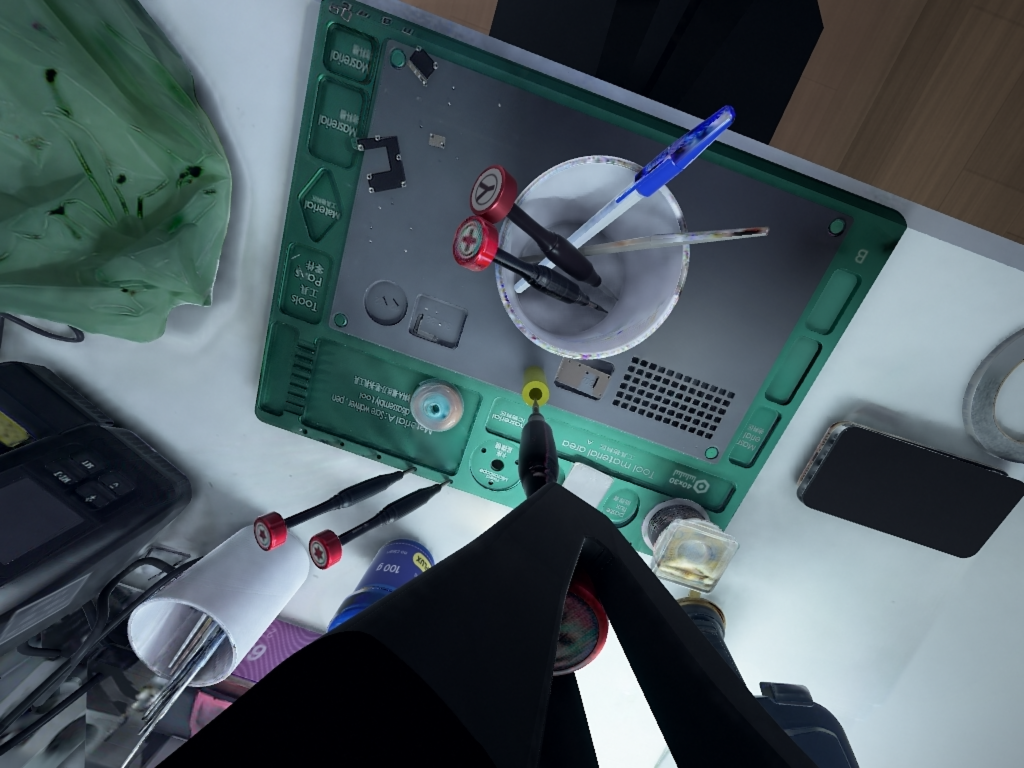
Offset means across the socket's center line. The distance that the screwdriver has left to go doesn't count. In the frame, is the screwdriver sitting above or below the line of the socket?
Above
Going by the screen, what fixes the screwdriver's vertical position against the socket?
Bring it lower
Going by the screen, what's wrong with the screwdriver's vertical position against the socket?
It's high
